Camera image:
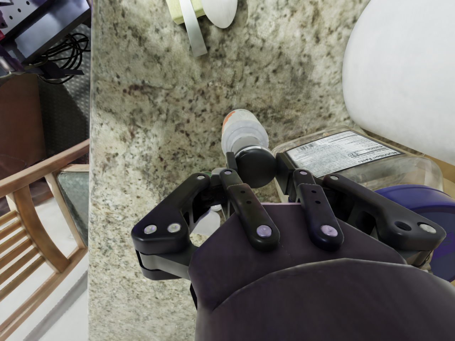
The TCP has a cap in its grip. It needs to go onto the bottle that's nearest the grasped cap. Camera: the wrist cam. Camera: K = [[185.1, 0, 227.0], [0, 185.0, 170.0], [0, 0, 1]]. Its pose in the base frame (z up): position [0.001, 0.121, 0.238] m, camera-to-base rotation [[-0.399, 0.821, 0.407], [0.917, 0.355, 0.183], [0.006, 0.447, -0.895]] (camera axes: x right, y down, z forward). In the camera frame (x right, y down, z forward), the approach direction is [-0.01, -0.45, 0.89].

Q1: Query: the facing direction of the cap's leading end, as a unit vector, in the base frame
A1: [-0.08, -0.04, -1.00]
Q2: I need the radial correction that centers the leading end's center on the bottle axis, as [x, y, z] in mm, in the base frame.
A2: [-6.3, -8.4, 0.0]
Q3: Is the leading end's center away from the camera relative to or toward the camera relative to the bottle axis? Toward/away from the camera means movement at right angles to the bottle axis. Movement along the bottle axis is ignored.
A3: Away
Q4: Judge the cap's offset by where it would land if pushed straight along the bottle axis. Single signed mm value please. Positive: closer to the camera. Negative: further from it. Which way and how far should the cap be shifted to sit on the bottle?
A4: 10
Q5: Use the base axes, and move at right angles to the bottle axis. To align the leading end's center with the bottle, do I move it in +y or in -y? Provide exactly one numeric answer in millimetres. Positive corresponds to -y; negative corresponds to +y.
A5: 8
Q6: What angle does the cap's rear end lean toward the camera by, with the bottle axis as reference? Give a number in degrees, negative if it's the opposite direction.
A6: -4.8
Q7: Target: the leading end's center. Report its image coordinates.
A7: [252, 163]
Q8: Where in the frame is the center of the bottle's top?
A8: [247, 152]
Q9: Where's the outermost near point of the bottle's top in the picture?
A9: [242, 136]
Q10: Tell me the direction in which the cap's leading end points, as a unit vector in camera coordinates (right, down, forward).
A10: [-0.01, -0.52, 0.85]
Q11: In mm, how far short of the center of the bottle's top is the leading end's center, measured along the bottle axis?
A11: Hard to tell from this far: probably 0 to 14 mm. A closer look would help.
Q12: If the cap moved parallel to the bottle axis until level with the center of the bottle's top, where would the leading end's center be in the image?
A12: [252, 161]
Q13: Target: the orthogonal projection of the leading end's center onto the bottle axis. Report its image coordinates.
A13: [247, 154]
